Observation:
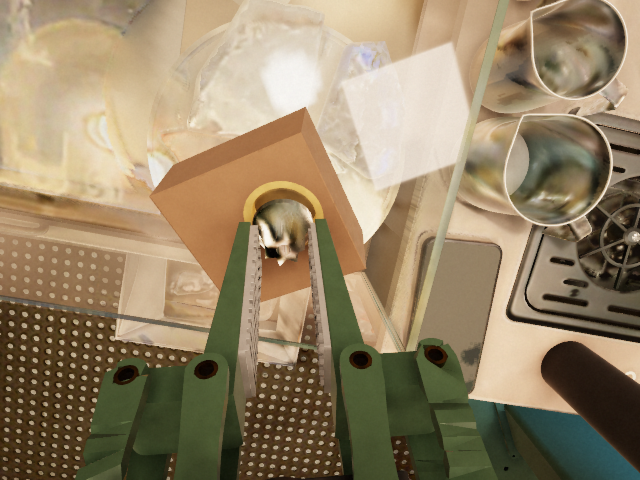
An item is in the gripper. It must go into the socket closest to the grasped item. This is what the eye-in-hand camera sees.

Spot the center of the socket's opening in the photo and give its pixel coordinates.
[283, 217]

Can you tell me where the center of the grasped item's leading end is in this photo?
[283, 224]

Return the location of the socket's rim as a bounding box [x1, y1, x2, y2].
[250, 188, 315, 244]

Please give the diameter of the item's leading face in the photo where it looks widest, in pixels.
61 px

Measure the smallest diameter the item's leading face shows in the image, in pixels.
49 px

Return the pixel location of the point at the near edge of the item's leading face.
[288, 199]

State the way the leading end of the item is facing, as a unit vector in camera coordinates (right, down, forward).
[-0.08, -0.62, 0.78]

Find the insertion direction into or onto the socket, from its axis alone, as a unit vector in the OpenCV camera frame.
[0.03, -0.56, 0.83]

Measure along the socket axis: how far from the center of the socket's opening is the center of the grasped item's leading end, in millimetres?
3 mm

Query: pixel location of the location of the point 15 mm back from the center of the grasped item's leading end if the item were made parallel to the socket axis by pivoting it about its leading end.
[279, 243]

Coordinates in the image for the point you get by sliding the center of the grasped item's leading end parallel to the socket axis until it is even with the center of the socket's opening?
[283, 220]

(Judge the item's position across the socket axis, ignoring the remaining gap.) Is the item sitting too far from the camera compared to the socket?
Yes

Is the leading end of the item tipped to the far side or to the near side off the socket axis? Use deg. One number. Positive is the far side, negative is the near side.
-3

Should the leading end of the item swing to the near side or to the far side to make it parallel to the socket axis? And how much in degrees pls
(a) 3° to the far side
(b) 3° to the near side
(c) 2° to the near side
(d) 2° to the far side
a

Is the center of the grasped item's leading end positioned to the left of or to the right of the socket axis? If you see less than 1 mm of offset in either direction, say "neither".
neither

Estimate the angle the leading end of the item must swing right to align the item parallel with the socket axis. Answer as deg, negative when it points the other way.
+7
